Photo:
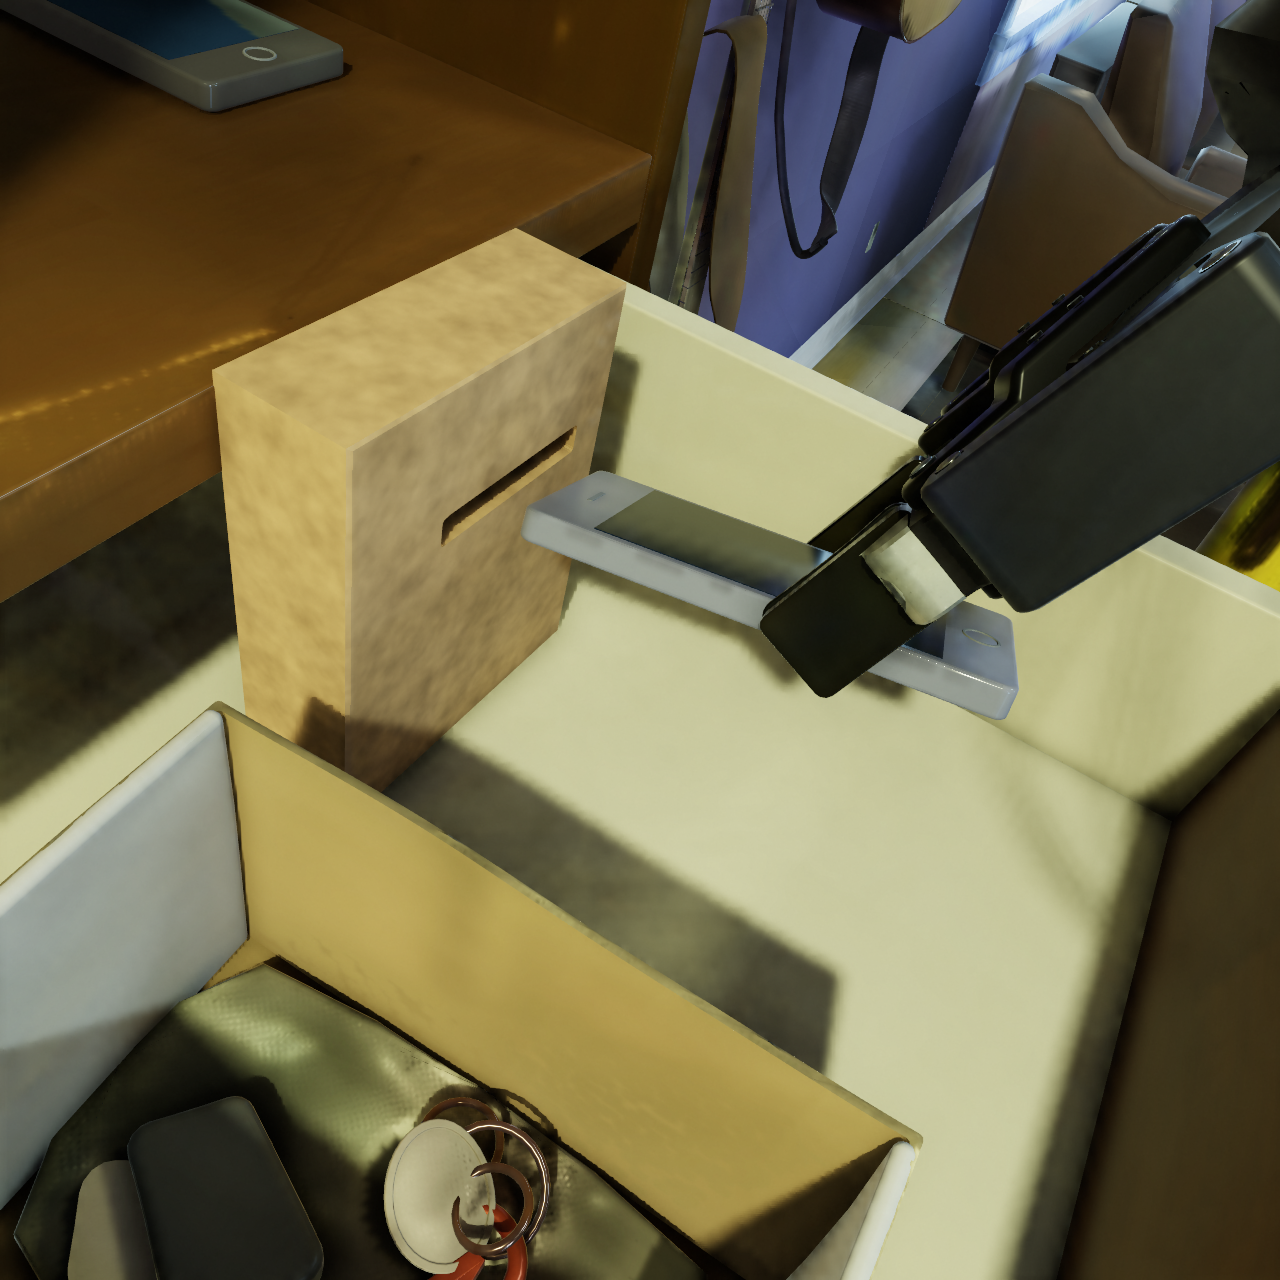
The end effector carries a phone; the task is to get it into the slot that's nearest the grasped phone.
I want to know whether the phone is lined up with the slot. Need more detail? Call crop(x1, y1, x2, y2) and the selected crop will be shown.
crop(390, 240, 1160, 1010)
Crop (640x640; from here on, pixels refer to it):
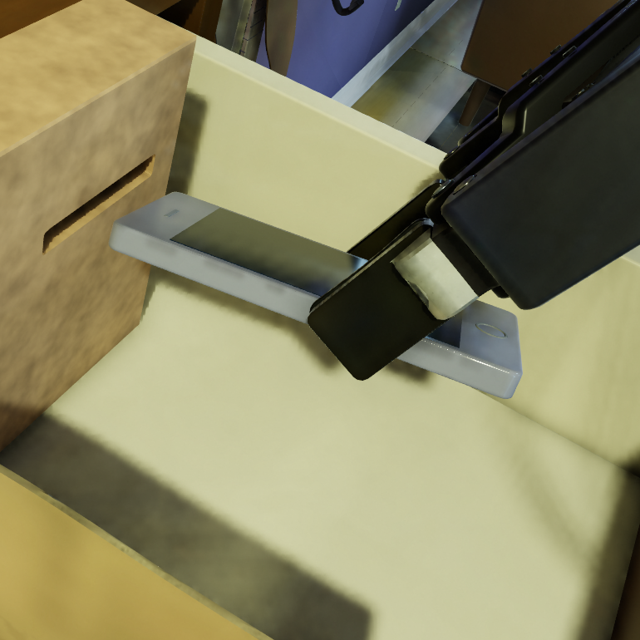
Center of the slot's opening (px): [102, 201]
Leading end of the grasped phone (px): [141, 215]
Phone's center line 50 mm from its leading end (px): [305, 276]
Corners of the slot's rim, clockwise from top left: [44, 232], [155, 152], [151, 175], [42, 256]
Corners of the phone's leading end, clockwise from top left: [109, 218], [174, 189], [167, 212], [103, 245]
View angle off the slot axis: 65 deg
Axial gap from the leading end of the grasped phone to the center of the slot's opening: 12.3 mm
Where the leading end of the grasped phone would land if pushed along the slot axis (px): [107, 195]
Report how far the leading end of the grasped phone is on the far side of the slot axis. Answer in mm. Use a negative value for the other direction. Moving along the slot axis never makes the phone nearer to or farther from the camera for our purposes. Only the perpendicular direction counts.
1.0
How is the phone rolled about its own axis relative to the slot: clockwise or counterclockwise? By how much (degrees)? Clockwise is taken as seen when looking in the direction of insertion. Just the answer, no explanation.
Clockwise, 22 deg
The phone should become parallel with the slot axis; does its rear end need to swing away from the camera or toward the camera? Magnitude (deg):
Toward, 5 deg
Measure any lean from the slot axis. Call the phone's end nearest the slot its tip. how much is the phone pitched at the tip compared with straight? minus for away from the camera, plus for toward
+5°
